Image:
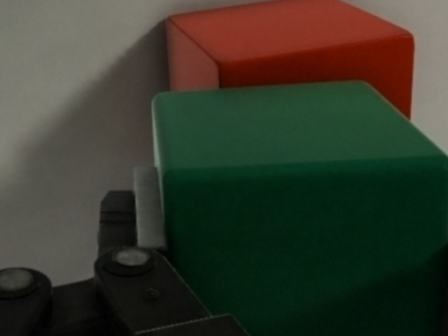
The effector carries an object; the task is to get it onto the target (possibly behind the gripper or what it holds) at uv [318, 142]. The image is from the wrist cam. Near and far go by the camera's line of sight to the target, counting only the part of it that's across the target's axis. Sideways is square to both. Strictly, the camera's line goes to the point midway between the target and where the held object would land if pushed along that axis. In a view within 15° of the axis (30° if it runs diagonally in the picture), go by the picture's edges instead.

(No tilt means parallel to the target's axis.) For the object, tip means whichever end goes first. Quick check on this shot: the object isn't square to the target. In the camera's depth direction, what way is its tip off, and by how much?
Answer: Away from the camera, 10°

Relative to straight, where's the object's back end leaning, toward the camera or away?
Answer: It's leaning toward the camera.

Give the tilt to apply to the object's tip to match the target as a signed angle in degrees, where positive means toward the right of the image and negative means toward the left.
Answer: -6°

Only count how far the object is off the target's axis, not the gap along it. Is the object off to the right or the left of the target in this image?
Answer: The left

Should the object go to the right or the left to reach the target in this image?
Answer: The right

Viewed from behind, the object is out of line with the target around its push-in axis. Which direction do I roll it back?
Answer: Counterclockwise
